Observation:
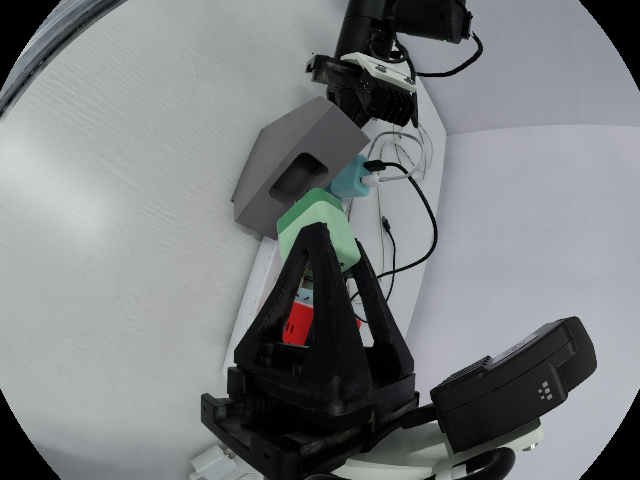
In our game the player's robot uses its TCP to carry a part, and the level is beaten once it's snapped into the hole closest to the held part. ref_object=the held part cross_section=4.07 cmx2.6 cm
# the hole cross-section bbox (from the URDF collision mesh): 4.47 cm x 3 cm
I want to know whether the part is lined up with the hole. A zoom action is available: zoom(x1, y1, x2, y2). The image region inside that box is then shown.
zoom(260, 100, 380, 220)
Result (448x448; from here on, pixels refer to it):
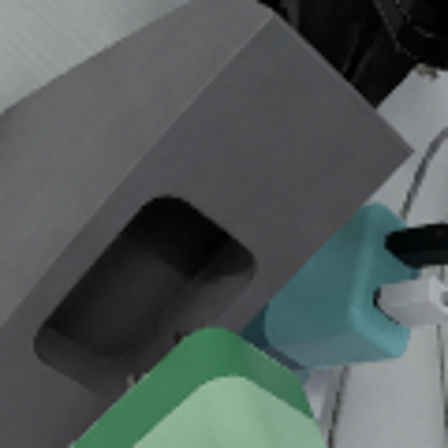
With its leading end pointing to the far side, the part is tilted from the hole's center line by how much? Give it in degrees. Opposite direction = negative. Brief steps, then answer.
If it were straight, the part would be seen about 35° from end-on
It's seen about 42° from end-on
Its tail end leans 42 - 35 = 7° to the far side, so its leading end points to the near side
Final answer: -7
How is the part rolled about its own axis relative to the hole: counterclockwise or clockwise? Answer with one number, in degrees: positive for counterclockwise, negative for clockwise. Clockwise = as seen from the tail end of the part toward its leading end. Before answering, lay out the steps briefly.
Across its leading end, its midline runs from (138, 382) to (189, 335)
Matched to the hole, that would run from (138, 382) to (190, 335)
So it's rolled about 1° counterclockwise
Final answer: 1
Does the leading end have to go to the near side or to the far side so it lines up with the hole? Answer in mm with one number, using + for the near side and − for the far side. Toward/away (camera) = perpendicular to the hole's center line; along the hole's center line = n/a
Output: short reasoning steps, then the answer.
Leading end at (163, 359), hole at (145, 305)
Gap along the axis ≈ 20.7 mm
Pushed straight in, it lands at (141, 306)
Its miss has a component of 1.0 px to the near side
Scale that way ≈ 4.15 px/mm
Offset = 1.0 / 4.15 = 0.2 mm
Final answer: -0.2
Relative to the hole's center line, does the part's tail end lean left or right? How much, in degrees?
left, 6°
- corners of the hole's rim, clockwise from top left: (162, 183), (268, 264), (130, 413), (20, 350)
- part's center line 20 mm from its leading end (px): (182, 435)
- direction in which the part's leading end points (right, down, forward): [-0.21, -0.78, 0.60]
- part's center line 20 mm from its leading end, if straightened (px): (190, 421)
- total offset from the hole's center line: 0.8 mm
